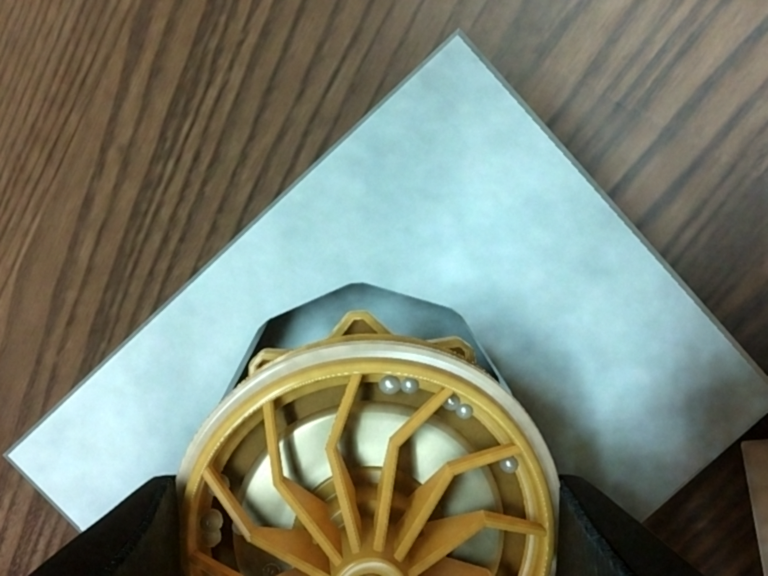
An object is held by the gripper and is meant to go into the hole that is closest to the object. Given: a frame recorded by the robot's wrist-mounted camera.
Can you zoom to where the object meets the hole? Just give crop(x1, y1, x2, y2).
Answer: crop(130, 106, 600, 576)
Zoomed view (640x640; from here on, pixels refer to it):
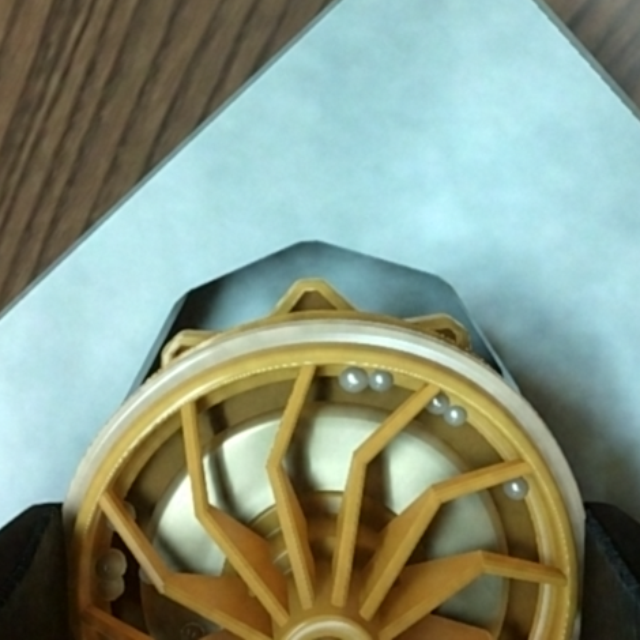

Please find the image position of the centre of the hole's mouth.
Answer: (321, 443)

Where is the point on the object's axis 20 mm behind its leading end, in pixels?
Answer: (322, 570)

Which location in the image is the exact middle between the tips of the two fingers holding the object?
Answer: (326, 555)

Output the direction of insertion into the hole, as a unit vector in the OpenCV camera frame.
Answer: [-0.01, -0.08, 1.00]

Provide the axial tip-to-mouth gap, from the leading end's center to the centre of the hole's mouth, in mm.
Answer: 7 mm

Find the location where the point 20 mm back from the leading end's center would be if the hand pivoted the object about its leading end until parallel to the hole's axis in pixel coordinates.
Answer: (321, 555)

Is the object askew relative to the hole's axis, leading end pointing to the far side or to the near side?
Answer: near side

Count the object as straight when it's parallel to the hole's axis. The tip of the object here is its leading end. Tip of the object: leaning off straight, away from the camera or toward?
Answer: Toward

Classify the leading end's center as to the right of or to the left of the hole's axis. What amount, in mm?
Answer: right, 1 mm

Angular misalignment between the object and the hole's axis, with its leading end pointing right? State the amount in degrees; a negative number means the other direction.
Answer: 0

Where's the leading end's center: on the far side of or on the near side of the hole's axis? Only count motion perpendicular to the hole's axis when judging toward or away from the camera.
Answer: far side

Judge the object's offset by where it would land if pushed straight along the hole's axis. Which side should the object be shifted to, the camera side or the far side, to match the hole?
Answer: The camera side, 3 mm.
